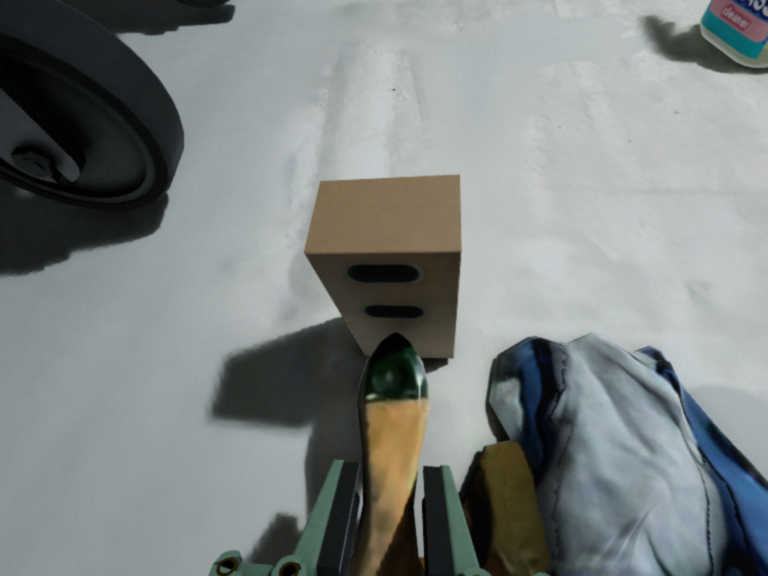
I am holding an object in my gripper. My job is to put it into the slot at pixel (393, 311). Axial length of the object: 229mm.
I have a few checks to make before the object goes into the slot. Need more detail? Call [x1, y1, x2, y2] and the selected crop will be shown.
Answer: [270, 250, 550, 530]
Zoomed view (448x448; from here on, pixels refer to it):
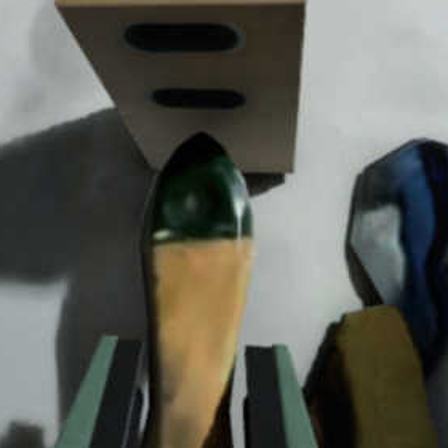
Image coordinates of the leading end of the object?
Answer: [201, 134]
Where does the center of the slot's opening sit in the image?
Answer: [197, 98]
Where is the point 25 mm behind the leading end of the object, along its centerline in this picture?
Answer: [198, 205]
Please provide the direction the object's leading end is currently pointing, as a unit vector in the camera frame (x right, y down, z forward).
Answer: [0.06, -0.88, 0.46]
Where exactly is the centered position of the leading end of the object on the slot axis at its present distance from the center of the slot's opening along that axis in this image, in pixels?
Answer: [196, 110]
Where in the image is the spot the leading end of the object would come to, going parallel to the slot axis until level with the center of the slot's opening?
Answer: [202, 122]
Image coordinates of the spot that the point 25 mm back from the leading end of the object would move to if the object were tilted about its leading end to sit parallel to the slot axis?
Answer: [196, 205]
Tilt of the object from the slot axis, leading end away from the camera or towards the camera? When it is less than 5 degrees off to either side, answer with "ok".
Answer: ok
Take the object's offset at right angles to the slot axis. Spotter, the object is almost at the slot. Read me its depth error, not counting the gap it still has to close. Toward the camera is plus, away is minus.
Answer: -19.9 mm
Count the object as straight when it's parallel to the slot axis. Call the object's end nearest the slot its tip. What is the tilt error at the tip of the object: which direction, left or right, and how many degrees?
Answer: Left, 2°
